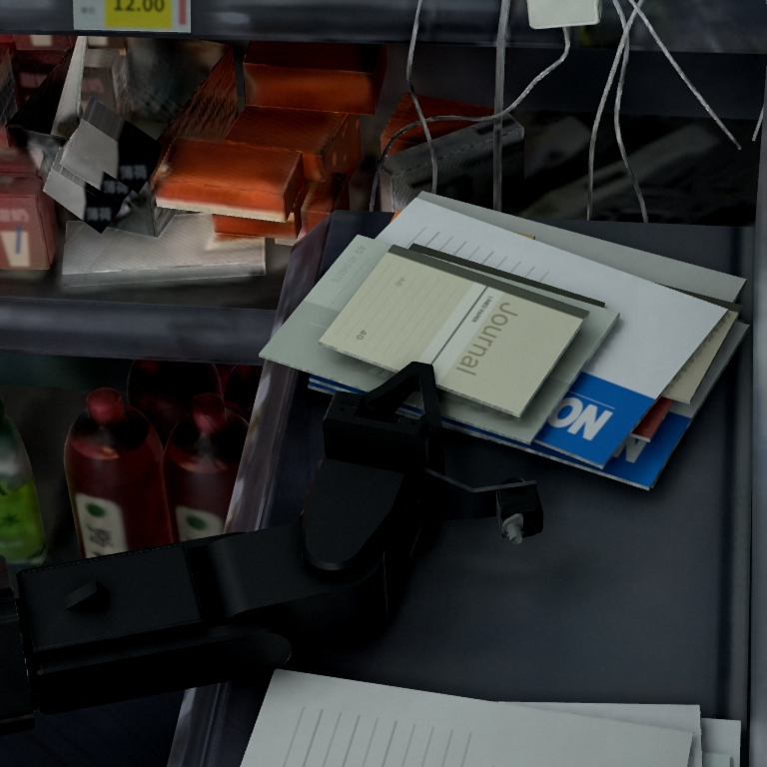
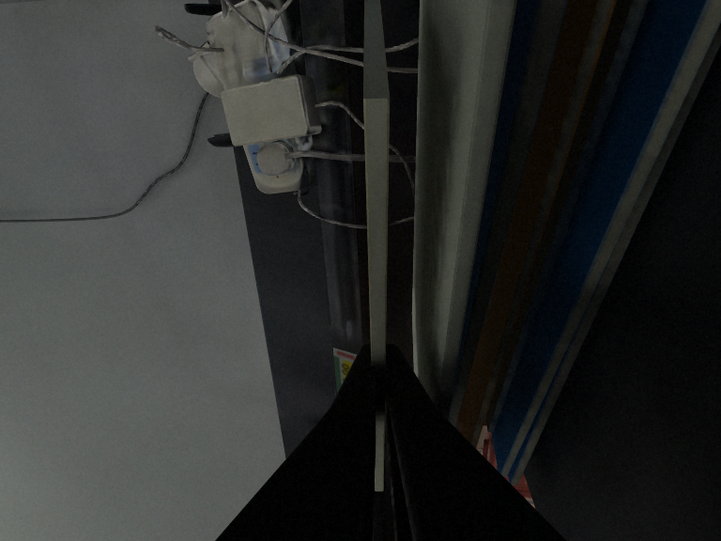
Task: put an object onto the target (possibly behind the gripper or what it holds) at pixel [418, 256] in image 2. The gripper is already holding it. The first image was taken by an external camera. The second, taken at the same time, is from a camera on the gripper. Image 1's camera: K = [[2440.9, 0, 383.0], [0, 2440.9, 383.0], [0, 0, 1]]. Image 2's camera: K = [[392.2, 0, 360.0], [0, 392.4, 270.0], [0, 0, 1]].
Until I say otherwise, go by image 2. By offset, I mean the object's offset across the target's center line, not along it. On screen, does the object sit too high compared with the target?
No
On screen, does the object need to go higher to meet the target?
Yes
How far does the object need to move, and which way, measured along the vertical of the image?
0.8 mm toward the top
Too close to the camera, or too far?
Too close.
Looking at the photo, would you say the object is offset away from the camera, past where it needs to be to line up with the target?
No
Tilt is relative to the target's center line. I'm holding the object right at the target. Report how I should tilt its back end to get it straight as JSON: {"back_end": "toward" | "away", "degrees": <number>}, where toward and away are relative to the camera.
{"back_end": "away", "degrees": 4}
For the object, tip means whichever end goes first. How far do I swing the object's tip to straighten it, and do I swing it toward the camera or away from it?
4°, toward the camera
